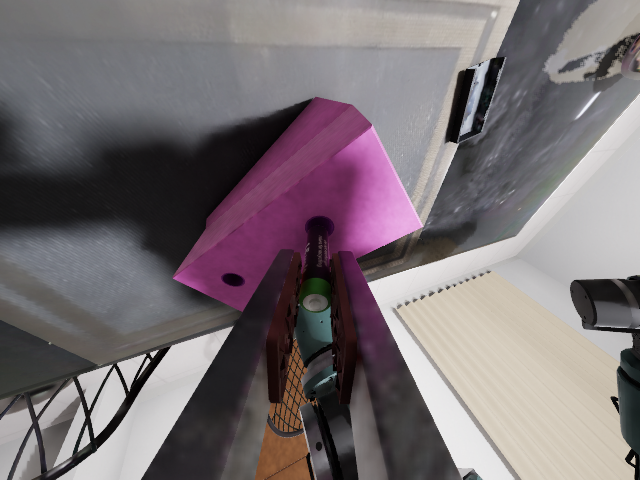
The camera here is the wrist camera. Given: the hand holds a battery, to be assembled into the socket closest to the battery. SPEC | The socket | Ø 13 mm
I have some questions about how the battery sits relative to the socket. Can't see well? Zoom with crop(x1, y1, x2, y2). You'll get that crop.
crop(270, 200, 390, 320)
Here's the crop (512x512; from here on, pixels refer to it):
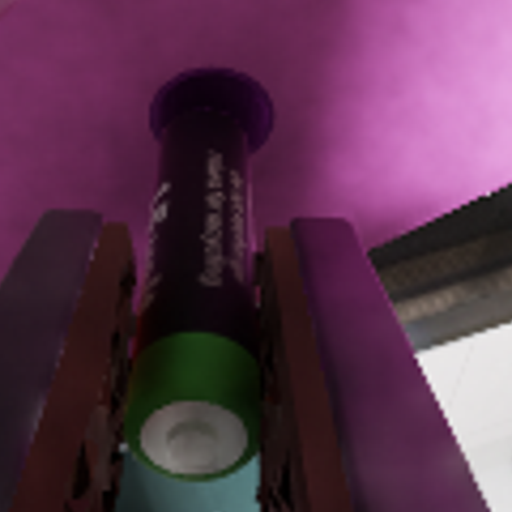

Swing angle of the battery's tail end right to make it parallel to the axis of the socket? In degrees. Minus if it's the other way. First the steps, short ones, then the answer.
Leading end at (203,145)
30 mm back along its center line: (197,316)
If it were straight, that would be at (205,360)
The difference has a component of 6.4 px left
At about 11.44 px/mm, that's 6.4 / 11.44 = 0.6 mm
Its tail end leans asin(0.6 / 30) = 1° that way, so its leading end points right
Answer: 1

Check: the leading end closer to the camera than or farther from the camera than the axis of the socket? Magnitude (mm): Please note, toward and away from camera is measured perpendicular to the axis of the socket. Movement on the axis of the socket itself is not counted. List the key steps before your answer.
Leading end at (203,145), socket at (211,118)
Gap along the axis ≈ 2.9 mm
Pushed straight in, it lands at (203,129)
Its miss has a component of 10.5 px farther from the camera
Scale that way ≈ 6.62 px/mm
Offset = 10.5 / 6.62 = 1.6 mm
Answer: farther, 1.6 mm

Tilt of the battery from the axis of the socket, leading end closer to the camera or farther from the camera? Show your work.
Leading end at (203,145)
30 mm back along its center line: (197,316)
If it were straight, that would be at (205,360)
The difference has a component of 38.9 px closer to the camera
At about 7.0 px/mm, that's 38.9 / 7.0 = 5.6 mm
Its tail end leans asin(5.6 / 30) = 11° that way, so its leading end points farther from the camera
Answer: farther

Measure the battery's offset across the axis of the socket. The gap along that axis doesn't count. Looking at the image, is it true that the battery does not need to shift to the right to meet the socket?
No

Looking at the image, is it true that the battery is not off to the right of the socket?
Yes

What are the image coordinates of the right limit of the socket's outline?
(267,118)

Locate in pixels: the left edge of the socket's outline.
(156,119)

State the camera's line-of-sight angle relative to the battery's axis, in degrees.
29°

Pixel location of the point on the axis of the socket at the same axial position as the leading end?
(212,134)
